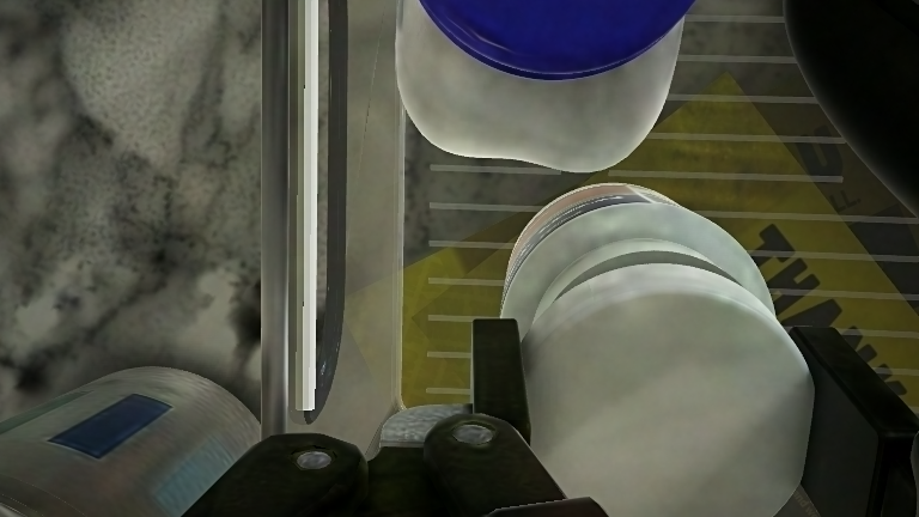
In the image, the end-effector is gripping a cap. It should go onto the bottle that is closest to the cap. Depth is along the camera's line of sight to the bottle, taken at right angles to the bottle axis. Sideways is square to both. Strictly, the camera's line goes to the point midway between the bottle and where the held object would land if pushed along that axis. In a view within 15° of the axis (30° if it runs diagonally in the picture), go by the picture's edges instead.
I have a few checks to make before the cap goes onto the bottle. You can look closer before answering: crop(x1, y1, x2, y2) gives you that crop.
crop(459, 57, 919, 517)
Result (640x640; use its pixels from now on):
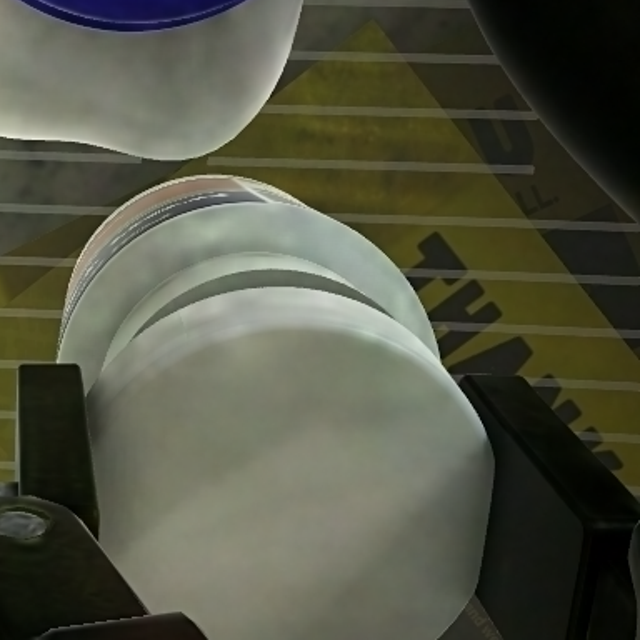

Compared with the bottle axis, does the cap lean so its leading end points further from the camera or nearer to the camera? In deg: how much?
10.9° nearer

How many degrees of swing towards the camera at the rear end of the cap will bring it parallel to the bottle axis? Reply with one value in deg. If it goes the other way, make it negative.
10.9

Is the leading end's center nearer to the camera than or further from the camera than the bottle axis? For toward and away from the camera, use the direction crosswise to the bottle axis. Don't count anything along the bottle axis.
Further

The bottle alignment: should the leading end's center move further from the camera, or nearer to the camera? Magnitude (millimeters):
2.2 mm nearer

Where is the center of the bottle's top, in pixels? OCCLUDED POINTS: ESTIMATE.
(269, 439)

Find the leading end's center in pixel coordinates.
(266, 478)

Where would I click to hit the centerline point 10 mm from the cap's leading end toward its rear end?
(281, 520)

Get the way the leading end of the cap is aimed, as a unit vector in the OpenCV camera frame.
[0.01, -0.33, 0.95]

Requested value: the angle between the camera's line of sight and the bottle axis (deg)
16.1

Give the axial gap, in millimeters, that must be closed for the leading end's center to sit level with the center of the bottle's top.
6.7 mm

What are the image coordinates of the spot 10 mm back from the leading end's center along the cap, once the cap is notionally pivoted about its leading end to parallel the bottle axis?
(277, 504)

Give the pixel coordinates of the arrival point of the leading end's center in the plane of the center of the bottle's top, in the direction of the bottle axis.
(260, 462)
